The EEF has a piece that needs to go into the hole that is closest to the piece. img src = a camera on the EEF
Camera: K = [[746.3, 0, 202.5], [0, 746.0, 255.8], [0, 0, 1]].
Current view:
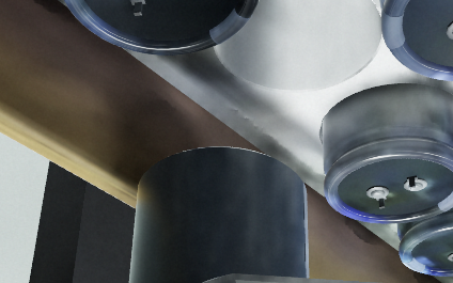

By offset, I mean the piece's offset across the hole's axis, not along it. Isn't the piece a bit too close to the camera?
No
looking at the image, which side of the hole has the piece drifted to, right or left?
left
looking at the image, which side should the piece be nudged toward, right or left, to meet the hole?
right
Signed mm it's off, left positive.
16.4 mm
